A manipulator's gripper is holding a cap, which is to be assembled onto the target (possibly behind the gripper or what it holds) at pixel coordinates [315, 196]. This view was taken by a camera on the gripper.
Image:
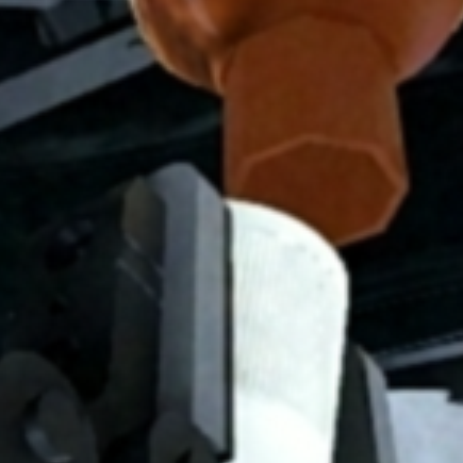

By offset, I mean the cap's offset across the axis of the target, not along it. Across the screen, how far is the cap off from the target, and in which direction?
11.1 mm to the left
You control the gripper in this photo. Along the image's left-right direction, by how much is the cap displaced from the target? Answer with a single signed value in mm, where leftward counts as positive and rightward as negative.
+11.1 mm
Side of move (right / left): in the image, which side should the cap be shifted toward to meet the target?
Right
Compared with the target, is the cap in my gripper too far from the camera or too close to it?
It's too far from the camera.
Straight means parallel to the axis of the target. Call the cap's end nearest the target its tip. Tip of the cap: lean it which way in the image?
Left
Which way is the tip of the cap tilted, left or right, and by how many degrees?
Right, 8 degrees
